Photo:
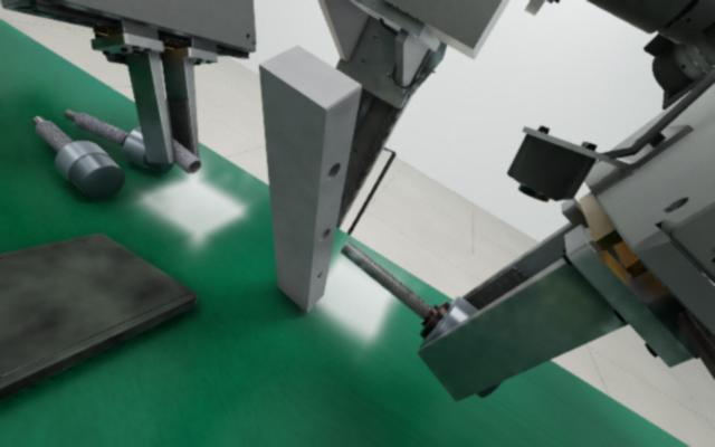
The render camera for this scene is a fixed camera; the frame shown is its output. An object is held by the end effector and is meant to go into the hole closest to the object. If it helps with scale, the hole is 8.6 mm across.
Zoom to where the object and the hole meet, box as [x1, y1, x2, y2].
[280, 180, 400, 300]
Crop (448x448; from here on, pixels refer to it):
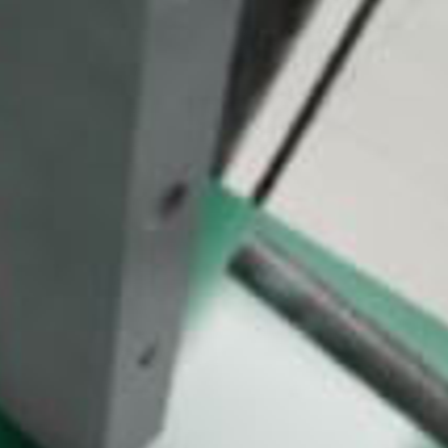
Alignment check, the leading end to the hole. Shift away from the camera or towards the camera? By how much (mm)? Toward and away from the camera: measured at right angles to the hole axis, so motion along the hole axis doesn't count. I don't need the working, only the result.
away, 6.8 mm
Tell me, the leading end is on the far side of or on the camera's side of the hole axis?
camera's side
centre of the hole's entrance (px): (167,206)
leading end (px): (244,252)
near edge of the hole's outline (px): (159,201)
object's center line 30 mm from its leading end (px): (415,389)
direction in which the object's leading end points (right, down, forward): [-0.76, -0.59, 0.27]
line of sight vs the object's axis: 75°
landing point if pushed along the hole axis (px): (163,188)
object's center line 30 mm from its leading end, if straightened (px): (417,387)
